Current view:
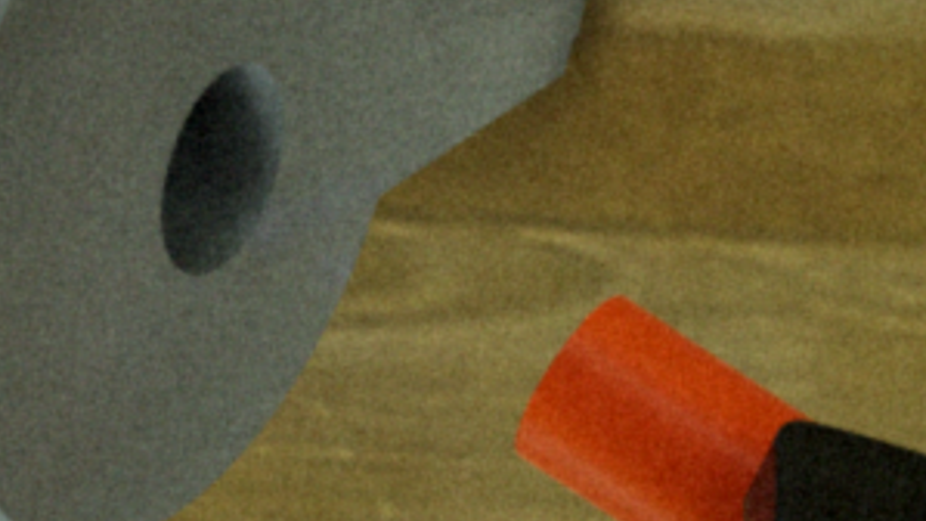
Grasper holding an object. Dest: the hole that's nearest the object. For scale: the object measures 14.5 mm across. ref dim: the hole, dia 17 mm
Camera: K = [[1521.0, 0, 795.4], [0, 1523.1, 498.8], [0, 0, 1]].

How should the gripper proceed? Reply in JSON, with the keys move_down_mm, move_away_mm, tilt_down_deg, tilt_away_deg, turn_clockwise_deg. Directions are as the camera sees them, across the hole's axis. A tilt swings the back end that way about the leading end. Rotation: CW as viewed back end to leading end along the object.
{"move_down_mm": -5.3, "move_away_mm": 0.6, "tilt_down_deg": -13, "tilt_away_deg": 0, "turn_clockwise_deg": 0}

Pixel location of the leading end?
(569,374)

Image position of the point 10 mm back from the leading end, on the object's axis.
(678,446)

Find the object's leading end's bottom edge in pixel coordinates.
(518,454)

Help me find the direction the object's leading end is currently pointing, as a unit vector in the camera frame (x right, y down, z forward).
[-0.83, -0.55, 0.05]

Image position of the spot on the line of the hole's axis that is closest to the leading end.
(595,309)

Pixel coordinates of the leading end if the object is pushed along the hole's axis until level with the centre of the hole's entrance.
(199,234)
